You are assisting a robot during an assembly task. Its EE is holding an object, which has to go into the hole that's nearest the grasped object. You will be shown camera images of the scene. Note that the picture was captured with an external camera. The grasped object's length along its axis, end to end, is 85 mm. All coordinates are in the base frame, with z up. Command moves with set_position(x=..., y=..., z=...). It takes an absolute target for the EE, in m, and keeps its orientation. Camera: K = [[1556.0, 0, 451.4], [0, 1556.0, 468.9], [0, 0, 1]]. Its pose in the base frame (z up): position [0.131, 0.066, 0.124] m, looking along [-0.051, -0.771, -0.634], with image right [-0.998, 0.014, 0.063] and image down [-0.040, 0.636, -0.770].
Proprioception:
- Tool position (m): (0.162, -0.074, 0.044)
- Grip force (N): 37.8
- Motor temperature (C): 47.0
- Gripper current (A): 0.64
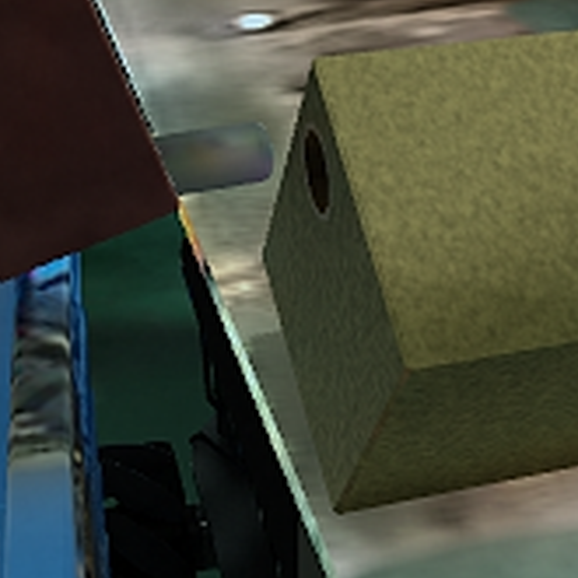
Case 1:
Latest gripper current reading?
0.64 A
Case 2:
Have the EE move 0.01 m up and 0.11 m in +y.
set_position(x=0.162, y=0.036, z=0.054)
